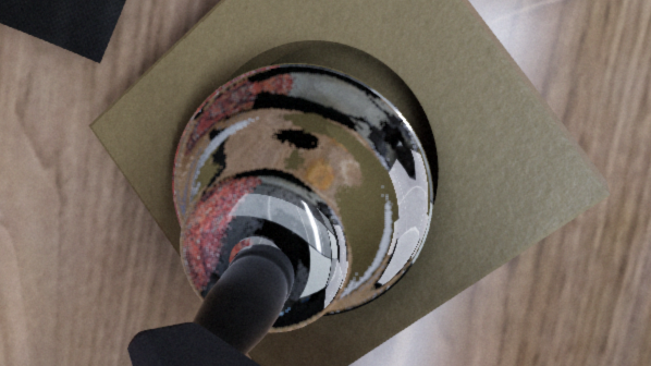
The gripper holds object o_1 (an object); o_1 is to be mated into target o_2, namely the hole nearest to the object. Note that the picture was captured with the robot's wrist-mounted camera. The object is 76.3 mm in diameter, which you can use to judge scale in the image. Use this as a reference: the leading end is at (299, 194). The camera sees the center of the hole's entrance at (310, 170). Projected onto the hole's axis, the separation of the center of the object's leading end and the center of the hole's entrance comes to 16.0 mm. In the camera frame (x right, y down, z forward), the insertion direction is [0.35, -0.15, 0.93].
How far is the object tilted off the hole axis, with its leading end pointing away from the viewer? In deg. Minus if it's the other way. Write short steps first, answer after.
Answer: Leading end at (299, 194)
50 mm back along its center line: (258, 263)
If it were straight, that would be at (227, 222)
The difference has a component of 13.0 px toward the viewer
At about 3.9 px/mm, that's 13.0 / 3.9 = 3.3 mm
Its tail end leans asin(3.3 / 50) = 4° that way, so its leading end points away from the viewer
Answer: 4

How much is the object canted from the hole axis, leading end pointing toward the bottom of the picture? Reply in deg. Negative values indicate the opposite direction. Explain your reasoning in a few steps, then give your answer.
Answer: Leading end at (299, 194)
50 mm back along its center line: (258, 263)
If it were straight, that would be at (227, 222)
The difference has a component of 48.8 px toward the bottom of the picture
At about 4.33 px/mm, that's 48.8 / 4.33 = 11.3 mm
Its tail end leans asin(11.3 / 50) = 13° that way, so its leading end points toward the top of the picture
Answer: -13

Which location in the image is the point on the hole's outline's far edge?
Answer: (203, 207)

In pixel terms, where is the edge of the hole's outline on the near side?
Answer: (431, 128)

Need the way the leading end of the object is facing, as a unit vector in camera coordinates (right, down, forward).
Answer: [0.21, -0.34, 0.92]

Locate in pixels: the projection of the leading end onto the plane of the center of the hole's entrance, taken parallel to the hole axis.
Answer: (316, 188)

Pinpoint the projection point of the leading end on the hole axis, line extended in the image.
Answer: (293, 175)

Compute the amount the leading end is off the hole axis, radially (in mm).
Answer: 5.8
